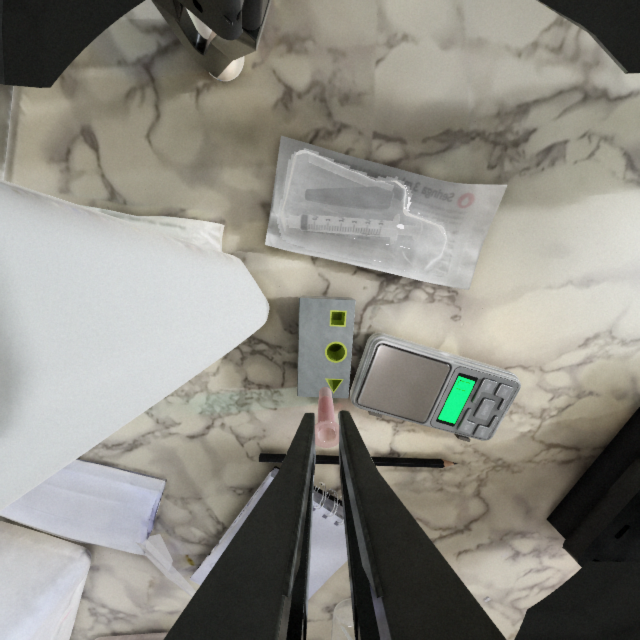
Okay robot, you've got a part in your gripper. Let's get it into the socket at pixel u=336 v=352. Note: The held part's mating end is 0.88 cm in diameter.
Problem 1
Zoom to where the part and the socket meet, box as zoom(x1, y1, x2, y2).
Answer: zoom(230, 300, 370, 440)
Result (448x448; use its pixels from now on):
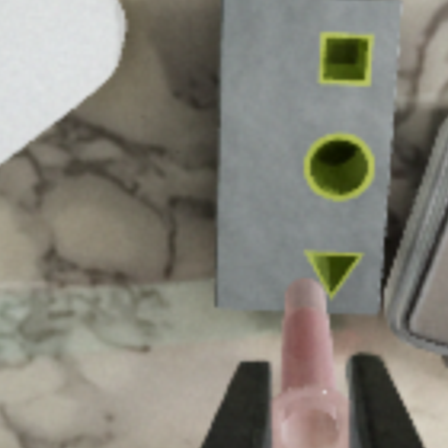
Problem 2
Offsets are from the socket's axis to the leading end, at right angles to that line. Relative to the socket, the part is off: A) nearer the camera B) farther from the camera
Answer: B
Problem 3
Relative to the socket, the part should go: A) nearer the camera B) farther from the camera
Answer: A
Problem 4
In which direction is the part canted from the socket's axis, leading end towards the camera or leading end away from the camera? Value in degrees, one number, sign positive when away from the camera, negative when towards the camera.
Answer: -4
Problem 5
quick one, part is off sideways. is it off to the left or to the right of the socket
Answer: to the left
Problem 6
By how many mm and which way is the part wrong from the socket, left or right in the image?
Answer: 9.9 mm left
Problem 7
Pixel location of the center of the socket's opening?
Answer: (339, 167)
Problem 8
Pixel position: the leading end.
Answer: (304, 295)
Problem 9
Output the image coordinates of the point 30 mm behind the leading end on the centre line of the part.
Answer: (309, 419)
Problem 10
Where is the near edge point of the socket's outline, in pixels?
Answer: (336, 139)
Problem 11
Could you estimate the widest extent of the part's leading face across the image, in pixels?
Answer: 40 px
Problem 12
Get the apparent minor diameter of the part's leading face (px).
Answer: 34 px
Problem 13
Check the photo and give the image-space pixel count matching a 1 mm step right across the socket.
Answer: 4.7
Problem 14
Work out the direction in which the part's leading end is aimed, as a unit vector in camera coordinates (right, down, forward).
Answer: [0.00, -0.25, 0.97]
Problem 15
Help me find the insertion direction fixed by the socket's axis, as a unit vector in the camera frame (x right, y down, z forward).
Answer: [0.01, -0.19, 0.98]
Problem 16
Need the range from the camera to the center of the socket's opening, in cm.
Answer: 13.5 cm
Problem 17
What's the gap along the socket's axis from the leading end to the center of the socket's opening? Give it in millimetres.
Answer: 15.2 mm
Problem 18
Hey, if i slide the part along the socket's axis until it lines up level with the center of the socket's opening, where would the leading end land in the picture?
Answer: (303, 257)
